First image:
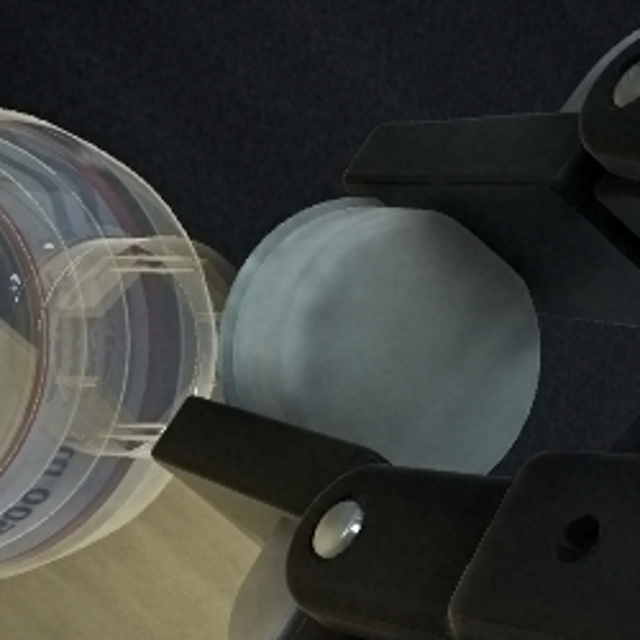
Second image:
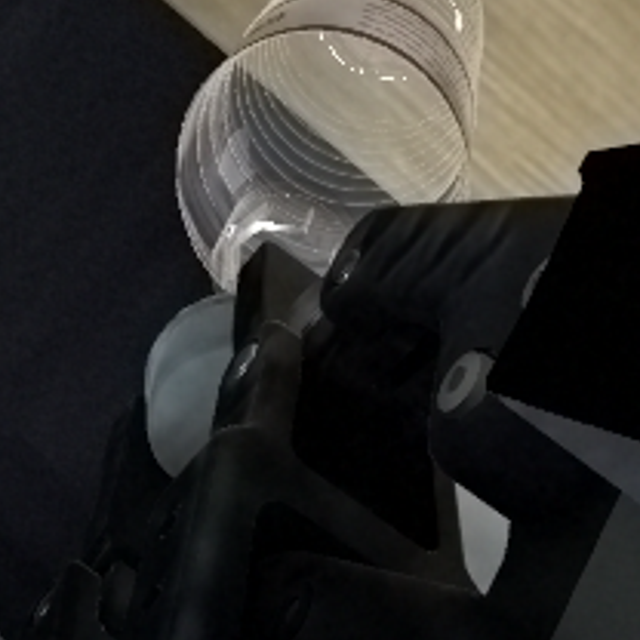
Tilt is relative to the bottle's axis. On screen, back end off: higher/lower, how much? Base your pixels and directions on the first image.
Lower, 4°
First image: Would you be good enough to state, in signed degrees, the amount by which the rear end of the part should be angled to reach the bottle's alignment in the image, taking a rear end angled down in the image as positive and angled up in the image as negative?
-4°
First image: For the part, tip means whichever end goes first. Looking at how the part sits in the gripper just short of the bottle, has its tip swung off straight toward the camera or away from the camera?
Its tip has swung 12° away from the camera.
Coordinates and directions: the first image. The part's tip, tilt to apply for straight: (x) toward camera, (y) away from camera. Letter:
x
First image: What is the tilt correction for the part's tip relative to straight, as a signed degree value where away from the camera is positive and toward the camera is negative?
-12°
